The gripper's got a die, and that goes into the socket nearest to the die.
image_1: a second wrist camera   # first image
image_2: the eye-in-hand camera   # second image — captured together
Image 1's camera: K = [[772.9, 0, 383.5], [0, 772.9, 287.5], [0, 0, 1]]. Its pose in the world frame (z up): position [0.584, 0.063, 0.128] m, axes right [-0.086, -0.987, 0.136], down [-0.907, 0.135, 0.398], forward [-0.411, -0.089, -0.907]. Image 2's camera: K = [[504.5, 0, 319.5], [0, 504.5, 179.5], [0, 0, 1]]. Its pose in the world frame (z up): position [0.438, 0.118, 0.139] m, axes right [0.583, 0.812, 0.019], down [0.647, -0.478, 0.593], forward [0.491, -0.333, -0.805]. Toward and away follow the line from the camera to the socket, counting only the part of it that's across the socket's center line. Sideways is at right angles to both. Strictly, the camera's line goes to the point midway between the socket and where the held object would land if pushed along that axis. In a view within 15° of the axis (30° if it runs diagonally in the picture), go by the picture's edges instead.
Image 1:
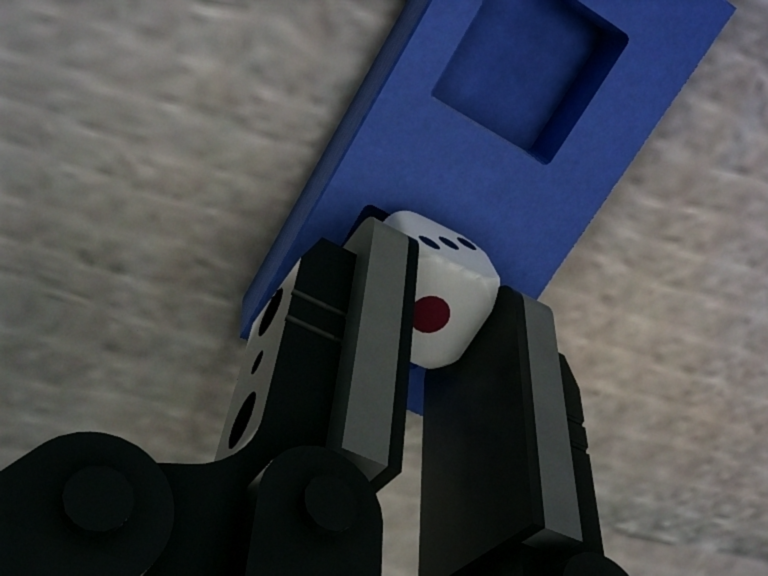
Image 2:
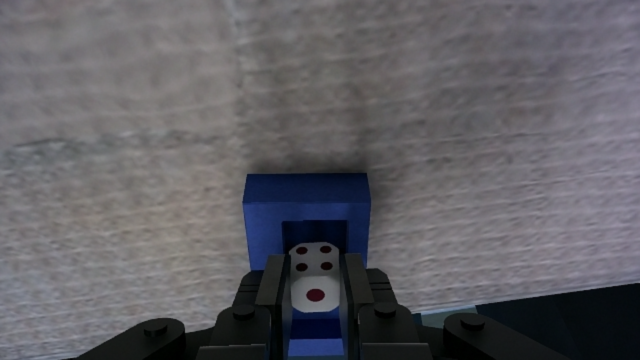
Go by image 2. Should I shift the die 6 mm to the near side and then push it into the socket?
No. Swing the die's rear end 3 degrees to the far side, pivoting on its leading end. Then make that move, and guide it straight in.
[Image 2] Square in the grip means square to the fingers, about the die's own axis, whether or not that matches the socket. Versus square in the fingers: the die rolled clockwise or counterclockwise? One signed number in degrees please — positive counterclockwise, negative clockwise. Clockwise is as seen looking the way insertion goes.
2
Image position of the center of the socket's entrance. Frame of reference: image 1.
(391,291)
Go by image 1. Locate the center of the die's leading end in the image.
(413,266)
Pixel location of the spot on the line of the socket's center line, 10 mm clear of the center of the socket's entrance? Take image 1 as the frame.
(401,318)
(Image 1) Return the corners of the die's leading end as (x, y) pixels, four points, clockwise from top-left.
(393,200), (483,244), (431,326), (343,287)
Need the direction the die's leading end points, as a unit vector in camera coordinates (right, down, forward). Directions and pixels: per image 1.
[-0.10, -0.44, 0.89]
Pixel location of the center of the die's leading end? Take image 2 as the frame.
(314,259)
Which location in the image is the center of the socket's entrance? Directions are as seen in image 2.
(315,245)
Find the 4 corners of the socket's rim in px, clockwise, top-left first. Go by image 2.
(281,220), (349,219), (347,267), (284,268)
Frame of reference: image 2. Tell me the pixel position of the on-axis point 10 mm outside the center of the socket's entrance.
(316,267)
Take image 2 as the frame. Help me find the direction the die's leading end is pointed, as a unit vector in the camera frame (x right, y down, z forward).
[-0.03, -0.55, 0.83]
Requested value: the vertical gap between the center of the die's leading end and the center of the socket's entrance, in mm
1
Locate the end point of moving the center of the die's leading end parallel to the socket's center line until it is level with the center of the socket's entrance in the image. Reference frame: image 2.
(314,257)
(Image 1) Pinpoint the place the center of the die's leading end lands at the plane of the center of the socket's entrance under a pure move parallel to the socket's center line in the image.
(411,263)
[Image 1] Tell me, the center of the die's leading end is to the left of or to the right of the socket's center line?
right
